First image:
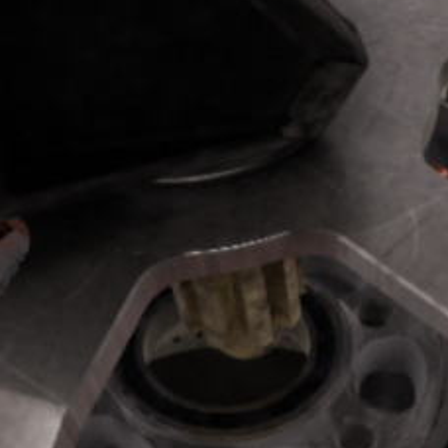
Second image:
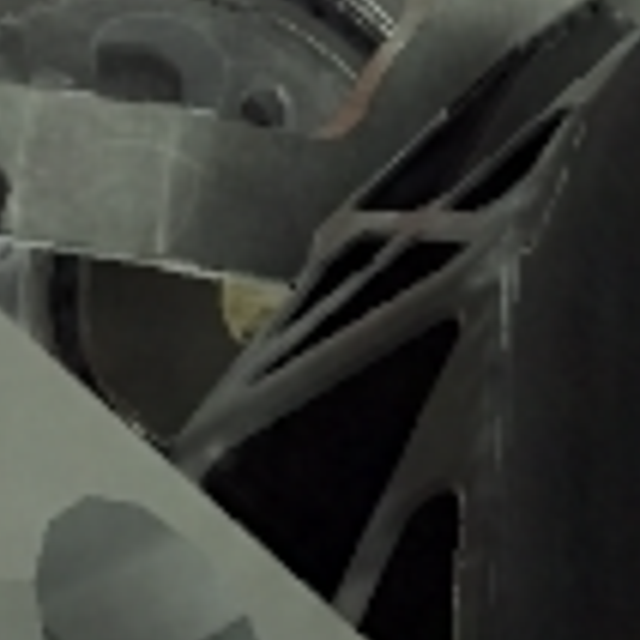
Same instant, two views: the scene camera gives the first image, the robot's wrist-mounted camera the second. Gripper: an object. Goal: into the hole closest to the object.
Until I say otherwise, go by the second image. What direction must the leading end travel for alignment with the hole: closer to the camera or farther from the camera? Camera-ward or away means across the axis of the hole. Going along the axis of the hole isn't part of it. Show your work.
The second image: leading end at (265, 298), hole at (203, 314)
The first image: leading end at (248, 330), hole at (226, 340)
Let g be the gap along the axis, d the offset away from the second image's camera, and s the offset downward in the second image
s ≈ 0.4 mm
In the second image it looks 3.6 mm out along the axis: 0.56 g + 0.83 d = 3.6
In the first image it looks 0.7 mm out along the axis: 0.67 g - 0.35 d - 0.66 s = 0.7
Solving: g = 2.7 mm, d = 2.5 mm
So: closer
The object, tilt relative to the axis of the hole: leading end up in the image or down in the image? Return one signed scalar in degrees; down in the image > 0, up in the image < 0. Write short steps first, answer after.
Leading end at (265, 298)
10 mm back along its center line: (369, 289)
If it were straight, that would be at (366, 261)
The difference has a component of 27.2 px down in the image
At about 18.54 px/mm, that's 27.2 / 18.54 = 1.5 mm
Its rear end leans asin(1.5 / 10) = 9° that way, so its leading end points up in the image
So: -9
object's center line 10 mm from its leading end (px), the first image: (233, 256)
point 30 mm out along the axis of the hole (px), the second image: (527, 193)
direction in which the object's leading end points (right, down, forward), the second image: [-0.60, 0.11, 0.79]
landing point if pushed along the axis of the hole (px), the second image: (239, 308)
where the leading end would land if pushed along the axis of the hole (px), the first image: (248, 351)
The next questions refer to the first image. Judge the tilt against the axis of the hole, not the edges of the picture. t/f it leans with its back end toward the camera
true
